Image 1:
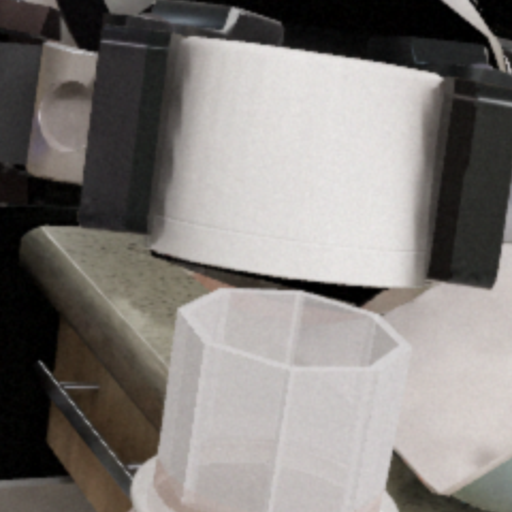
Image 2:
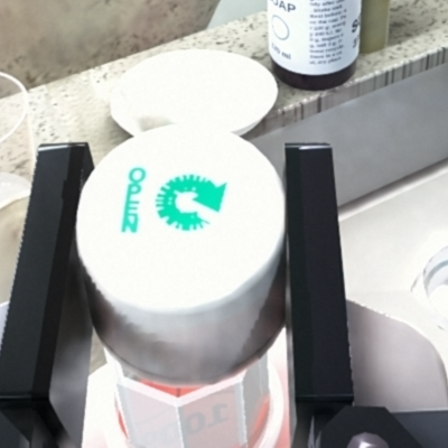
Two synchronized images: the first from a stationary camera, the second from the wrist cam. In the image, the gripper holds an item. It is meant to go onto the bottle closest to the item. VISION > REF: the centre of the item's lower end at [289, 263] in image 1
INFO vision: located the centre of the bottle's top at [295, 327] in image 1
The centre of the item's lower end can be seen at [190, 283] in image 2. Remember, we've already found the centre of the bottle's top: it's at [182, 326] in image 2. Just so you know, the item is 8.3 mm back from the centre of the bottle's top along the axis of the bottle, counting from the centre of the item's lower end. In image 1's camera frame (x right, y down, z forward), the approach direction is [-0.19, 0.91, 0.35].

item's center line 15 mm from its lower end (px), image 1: [305, 131]
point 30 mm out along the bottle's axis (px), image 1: [336, 75]
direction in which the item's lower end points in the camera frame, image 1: [-0.14, 0.98, 0.16]
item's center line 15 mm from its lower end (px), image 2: [185, 237]
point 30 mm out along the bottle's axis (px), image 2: [164, 199]
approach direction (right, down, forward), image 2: [0.06, 0.83, 0.56]
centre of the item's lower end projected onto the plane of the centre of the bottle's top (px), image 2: [194, 315]
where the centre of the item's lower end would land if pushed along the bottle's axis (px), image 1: [278, 331]

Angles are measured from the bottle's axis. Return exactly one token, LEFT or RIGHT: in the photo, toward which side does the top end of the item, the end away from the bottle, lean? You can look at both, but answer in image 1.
LEFT

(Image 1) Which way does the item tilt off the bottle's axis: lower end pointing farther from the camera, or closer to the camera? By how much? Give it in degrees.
12° closer

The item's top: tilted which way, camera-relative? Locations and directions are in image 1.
Away from the camera.

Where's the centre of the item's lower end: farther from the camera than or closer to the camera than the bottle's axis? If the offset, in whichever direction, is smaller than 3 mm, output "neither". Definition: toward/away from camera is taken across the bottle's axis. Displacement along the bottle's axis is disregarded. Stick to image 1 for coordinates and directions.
neither

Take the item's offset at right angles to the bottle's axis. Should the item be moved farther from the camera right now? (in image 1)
Yes

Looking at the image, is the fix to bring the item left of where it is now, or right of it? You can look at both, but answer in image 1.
The fix is to bring it right.

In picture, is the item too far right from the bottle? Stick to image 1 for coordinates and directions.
No

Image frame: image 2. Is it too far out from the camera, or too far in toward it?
Too far out from the camera, 2 mm.

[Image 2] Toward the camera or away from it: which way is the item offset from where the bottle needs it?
Away
